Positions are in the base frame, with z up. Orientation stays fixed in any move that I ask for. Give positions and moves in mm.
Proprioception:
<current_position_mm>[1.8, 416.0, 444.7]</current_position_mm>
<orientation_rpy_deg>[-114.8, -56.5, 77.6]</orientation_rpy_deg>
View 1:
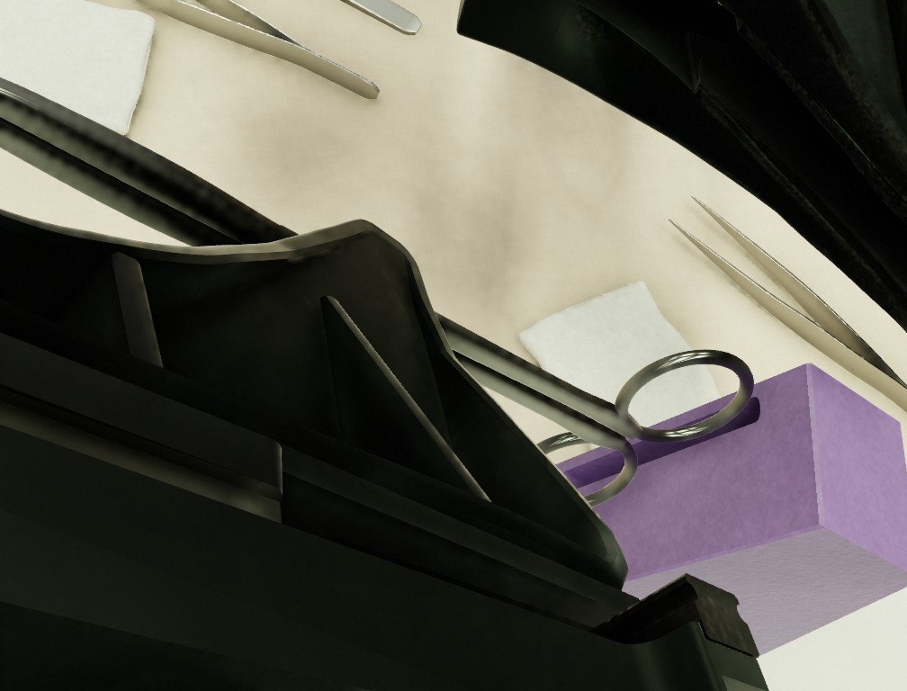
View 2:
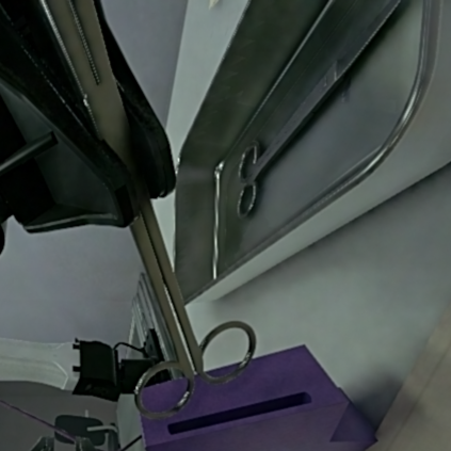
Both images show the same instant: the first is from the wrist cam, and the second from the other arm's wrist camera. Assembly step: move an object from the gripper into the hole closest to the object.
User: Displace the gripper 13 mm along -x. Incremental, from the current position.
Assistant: [-13.0, 0.0, 0.0]
